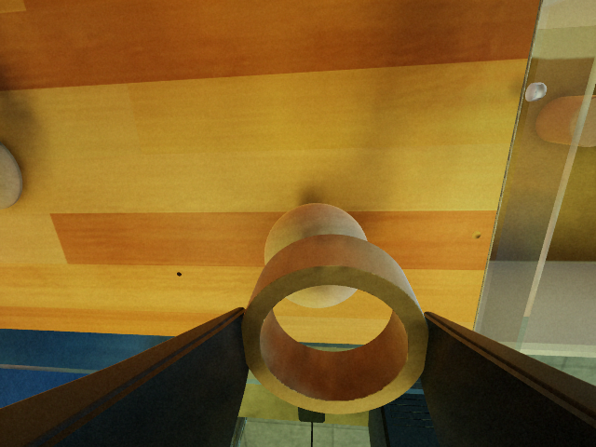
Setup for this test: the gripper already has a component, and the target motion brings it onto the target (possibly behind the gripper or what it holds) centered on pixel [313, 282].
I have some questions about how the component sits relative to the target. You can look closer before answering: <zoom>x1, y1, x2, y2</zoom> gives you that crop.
<zoom>240, 180, 450, 390</zoom>
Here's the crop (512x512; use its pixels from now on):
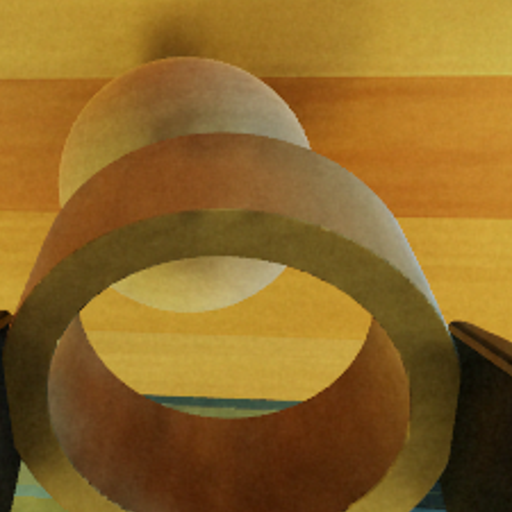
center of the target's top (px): [178, 249]
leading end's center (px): [222, 304]
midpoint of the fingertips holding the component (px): [213, 346]
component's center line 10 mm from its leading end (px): [223, 368]
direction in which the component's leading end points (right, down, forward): [0.09, -0.36, 0.93]
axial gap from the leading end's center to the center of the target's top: 18.5 mm
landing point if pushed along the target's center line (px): [222, 219]

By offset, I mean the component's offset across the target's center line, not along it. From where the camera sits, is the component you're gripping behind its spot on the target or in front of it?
In front

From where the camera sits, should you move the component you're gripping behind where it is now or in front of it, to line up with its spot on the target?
Behind

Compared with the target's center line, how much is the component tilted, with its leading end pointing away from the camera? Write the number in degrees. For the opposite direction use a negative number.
-0.4

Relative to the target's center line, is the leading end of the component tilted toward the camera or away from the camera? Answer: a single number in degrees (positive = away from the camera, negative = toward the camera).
-0.4

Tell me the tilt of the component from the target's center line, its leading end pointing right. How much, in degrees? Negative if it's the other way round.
-0.8
